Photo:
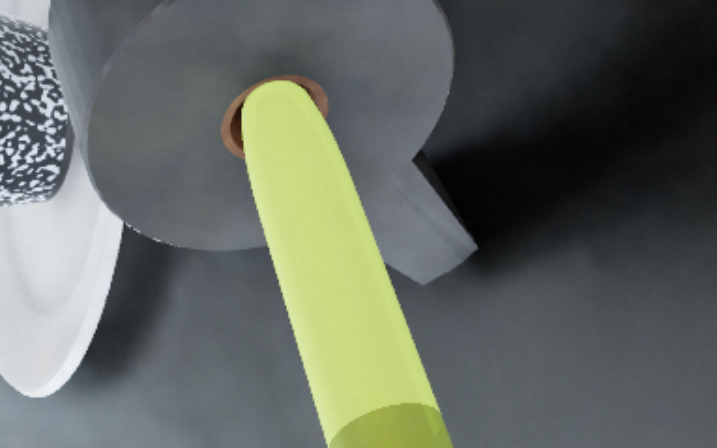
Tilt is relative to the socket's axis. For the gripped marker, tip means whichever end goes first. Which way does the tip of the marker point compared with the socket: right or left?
Right
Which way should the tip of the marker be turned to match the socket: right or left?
Left
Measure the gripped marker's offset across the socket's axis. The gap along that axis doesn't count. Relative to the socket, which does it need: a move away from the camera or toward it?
away
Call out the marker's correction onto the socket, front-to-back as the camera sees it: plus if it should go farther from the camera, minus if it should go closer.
+8.0 mm
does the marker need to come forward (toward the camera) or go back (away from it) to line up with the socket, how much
back, 8.0 mm
